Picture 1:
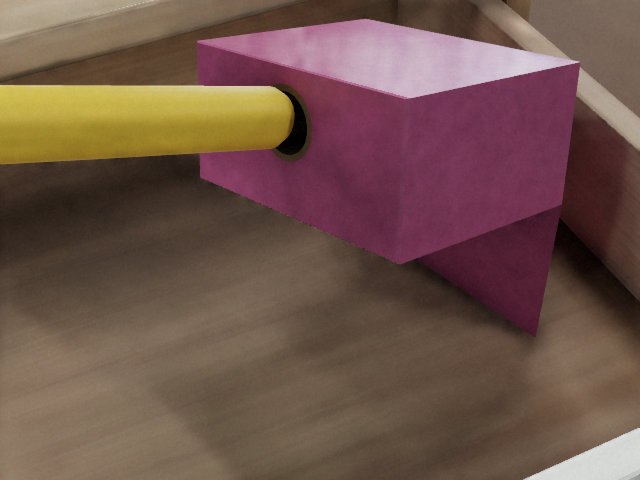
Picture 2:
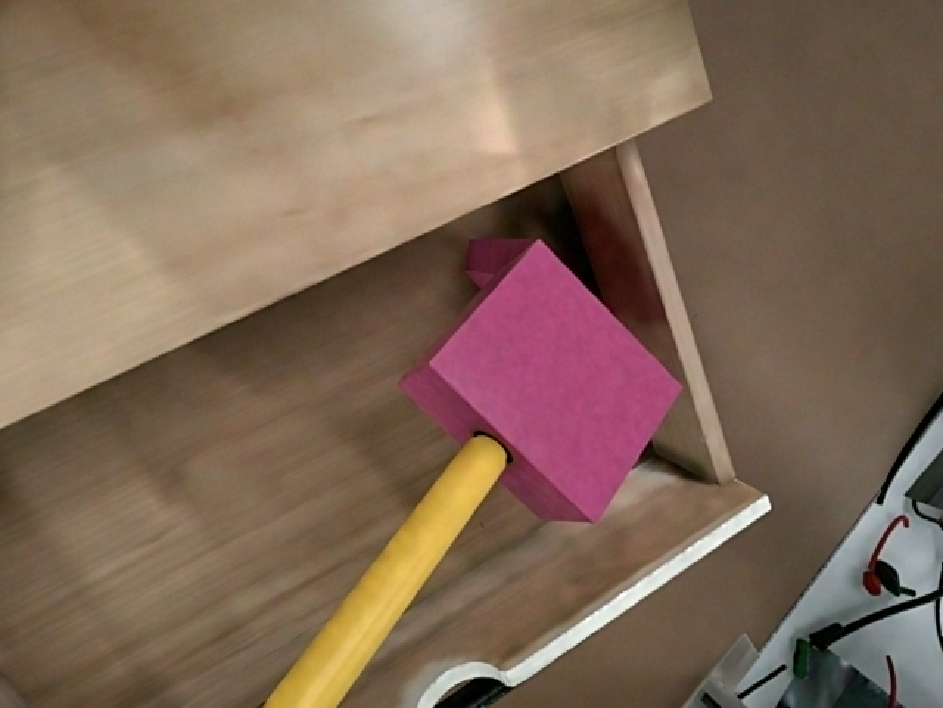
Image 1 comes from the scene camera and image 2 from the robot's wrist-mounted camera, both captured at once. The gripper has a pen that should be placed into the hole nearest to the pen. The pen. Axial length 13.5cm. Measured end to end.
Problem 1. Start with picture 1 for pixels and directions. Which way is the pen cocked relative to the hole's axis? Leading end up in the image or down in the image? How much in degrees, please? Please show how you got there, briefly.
Leading end at x=278, y=116
50 mm back along its center line: x=86, y=122
If it were straight, that would be at x=88, y=155
The difference has a component of 33.2 px up in the image
At about 5.04 px/mm, that's 33.2 / 5.04 = 6.6 mm
Its tail end leans asin(6.6 / 50) = 8° that way, so its leading end points down in the image
Answer: 8 deg down
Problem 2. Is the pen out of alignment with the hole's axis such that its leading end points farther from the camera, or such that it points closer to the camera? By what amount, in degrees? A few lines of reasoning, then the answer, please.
If it were straight, the pen would be seen about 52° from end-on
It's seen about 50° from end-on
Its tail end leans 52 - 50 = 2° closer to the camera, so its leading end points farther from the camera
Answer: 2 deg farther
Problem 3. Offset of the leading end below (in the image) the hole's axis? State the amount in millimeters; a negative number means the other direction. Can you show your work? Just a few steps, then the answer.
Leading end at x=278, y=116, hole at x=285, y=123
Gap along the axis ≈ 1.2 mm
Pushed straight in, it lands at x=282, y=116
Its miss has a component of 7.6 px up in the image
Scale that way ≈ 4.28 px/mm
Offset = 7.6 / 4.28 = 1.8 mm
Answer: -1.8
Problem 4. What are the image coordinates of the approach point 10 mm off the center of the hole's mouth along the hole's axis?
x=251, y=130
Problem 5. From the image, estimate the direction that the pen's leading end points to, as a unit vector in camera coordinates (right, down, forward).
[0.74, -0.11, 0.66]
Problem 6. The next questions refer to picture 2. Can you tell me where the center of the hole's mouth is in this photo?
x=493, y=447
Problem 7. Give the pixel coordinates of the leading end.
x=491, y=447
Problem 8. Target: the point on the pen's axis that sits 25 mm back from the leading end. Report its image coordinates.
x=447, y=507
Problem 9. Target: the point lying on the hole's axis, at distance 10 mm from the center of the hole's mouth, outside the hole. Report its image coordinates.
x=475, y=470
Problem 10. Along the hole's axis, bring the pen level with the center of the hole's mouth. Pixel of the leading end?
x=493, y=444
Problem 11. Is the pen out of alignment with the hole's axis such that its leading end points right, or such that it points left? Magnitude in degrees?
1 deg left
